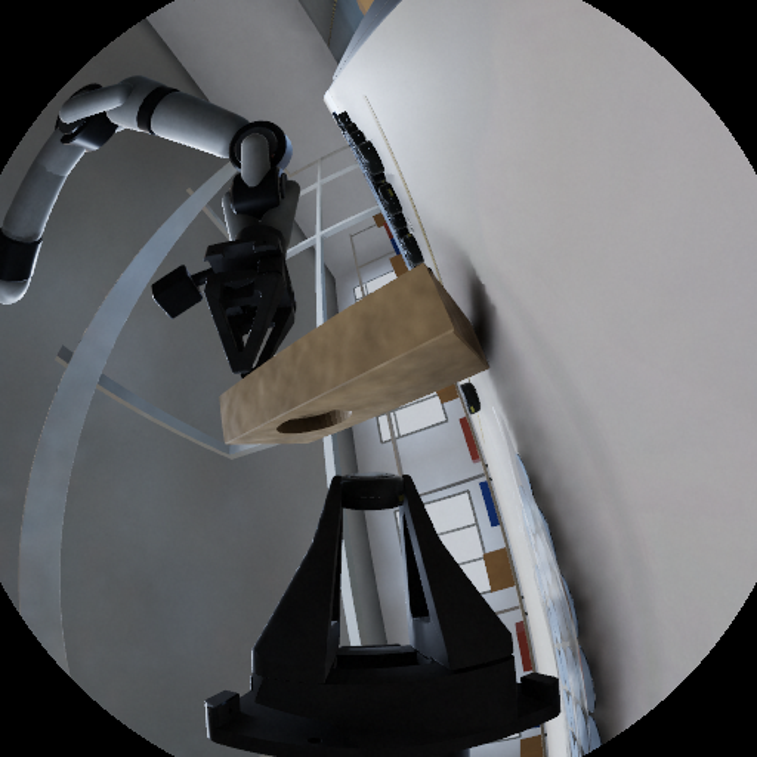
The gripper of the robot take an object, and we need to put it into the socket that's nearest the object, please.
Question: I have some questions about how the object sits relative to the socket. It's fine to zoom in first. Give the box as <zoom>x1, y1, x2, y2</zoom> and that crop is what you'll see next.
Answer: <zoom>190, 320, 460, 590</zoom>
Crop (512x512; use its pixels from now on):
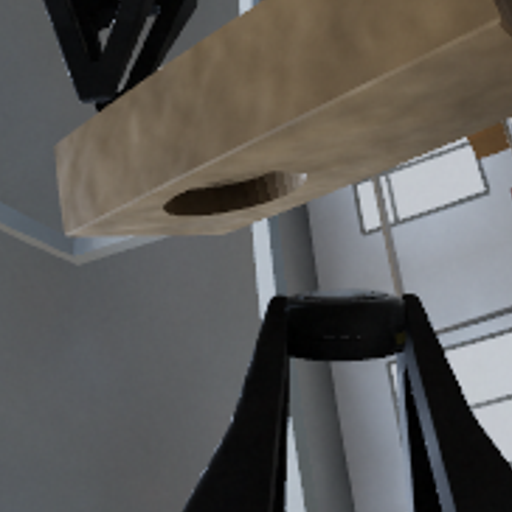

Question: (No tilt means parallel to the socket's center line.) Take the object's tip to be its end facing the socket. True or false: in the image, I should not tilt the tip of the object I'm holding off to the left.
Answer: False

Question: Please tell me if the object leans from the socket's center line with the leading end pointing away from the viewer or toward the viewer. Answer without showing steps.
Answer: toward

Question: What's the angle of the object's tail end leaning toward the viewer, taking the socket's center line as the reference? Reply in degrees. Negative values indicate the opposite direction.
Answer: -8

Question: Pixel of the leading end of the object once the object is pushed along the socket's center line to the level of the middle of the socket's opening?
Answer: (308, 171)

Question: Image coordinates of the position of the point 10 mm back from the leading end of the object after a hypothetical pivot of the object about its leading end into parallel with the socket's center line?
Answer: (353, 335)

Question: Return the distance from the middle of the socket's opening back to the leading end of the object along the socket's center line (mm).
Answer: 29

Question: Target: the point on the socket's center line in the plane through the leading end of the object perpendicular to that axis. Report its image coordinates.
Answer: (264, 312)

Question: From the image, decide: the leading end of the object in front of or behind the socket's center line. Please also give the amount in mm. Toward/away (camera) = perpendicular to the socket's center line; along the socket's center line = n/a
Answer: Hard to tell from this view: somewhere between 14 mm in front and 2 mm in front. I'd look again from closer, or from another side.

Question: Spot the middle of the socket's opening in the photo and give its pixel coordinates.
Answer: (235, 195)

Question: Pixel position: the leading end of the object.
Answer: (341, 292)
